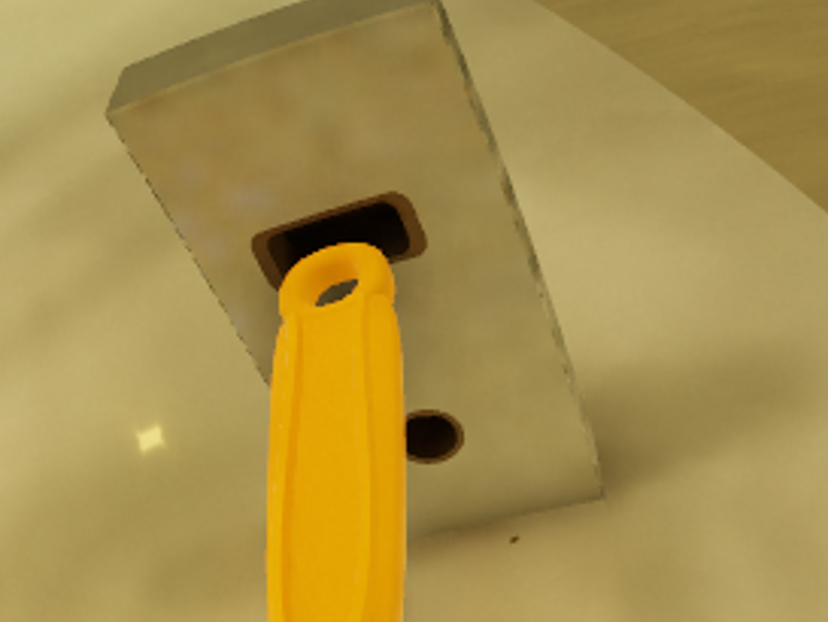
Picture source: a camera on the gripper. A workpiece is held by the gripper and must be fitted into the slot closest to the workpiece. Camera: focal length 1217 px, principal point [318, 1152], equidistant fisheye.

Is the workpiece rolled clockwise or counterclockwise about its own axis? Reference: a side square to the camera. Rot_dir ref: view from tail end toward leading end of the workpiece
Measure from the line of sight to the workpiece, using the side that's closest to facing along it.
Counterclockwise
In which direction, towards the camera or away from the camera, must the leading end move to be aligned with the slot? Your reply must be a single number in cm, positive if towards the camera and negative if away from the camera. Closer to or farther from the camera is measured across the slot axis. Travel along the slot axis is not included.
-0.20
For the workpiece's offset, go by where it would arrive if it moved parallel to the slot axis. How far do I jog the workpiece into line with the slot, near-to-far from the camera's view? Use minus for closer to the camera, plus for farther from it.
+2.0 mm
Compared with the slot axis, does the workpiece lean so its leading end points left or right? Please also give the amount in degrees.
0 degrees
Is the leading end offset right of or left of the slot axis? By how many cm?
Left, 0.03 cm
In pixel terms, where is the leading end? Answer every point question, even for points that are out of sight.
[336, 257]
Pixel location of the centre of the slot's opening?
[338, 243]
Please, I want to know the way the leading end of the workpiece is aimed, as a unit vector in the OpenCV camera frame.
[0.01, -0.95, 0.31]
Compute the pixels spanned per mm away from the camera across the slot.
4.8
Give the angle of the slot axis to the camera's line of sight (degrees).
29 degrees
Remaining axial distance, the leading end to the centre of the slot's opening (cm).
0.88 cm
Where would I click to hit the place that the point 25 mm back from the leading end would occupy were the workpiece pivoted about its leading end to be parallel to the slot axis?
[334, 335]
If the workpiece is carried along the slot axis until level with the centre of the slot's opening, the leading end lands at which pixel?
[337, 233]
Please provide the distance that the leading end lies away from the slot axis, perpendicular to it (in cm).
0.20 cm
